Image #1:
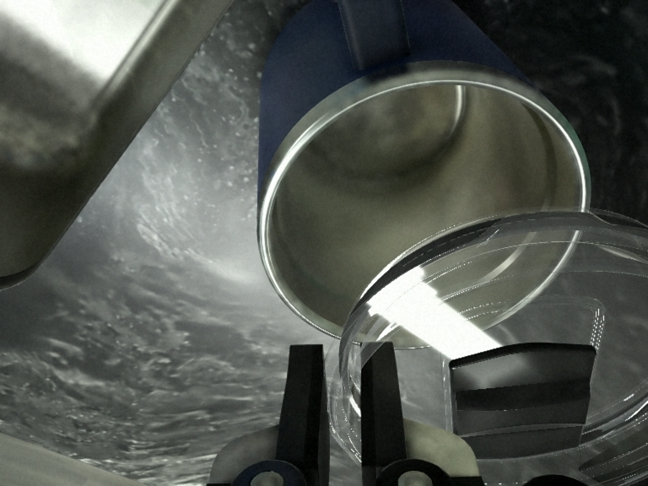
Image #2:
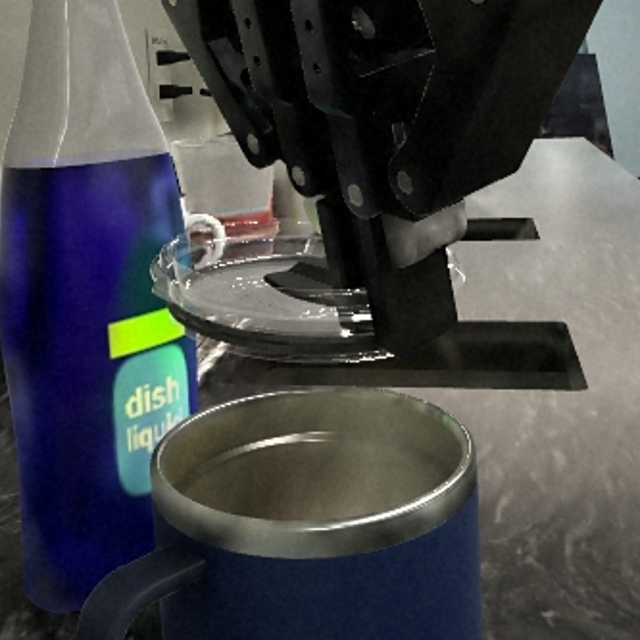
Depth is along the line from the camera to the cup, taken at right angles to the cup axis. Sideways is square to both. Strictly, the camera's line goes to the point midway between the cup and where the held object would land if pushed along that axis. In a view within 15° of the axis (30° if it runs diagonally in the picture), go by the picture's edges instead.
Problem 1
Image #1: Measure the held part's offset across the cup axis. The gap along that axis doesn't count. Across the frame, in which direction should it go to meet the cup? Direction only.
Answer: left

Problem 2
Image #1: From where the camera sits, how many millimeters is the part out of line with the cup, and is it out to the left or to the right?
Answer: 10 mm, to the right

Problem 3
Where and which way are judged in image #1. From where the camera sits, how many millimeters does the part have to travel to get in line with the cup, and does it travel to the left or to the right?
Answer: 10 mm, to the left

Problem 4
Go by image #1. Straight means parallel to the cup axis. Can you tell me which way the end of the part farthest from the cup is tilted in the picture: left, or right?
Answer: Left

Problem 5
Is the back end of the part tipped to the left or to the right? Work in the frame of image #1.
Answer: left

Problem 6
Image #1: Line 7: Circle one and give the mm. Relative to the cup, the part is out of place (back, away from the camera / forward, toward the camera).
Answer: Back, away from the camera, 14 mm

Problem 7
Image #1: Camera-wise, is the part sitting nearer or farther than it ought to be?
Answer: farther
